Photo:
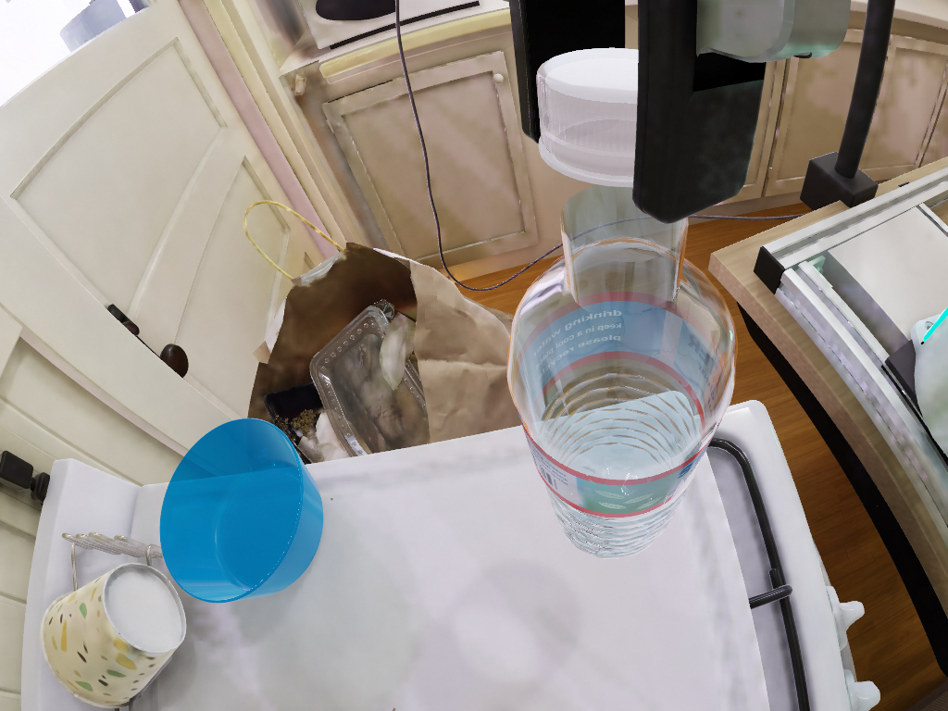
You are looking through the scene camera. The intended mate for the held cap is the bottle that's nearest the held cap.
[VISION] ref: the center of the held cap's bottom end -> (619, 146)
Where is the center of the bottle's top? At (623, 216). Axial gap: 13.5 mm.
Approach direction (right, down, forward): [0.24, 0.55, 0.80]
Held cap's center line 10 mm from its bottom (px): (619, 93)
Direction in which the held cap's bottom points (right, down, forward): [0.16, 0.61, 0.77]
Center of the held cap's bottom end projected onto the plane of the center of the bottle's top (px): (621, 205)
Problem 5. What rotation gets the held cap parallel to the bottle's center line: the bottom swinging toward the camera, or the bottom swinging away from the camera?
Away
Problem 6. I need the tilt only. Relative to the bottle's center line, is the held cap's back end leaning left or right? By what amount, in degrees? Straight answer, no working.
3 deg right
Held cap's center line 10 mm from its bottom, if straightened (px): (615, 95)
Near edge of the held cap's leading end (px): (621, 187)
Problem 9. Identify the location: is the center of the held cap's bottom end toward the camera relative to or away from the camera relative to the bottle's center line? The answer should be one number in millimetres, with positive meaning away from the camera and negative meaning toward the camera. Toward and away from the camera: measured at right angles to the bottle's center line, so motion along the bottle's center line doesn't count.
+3.5
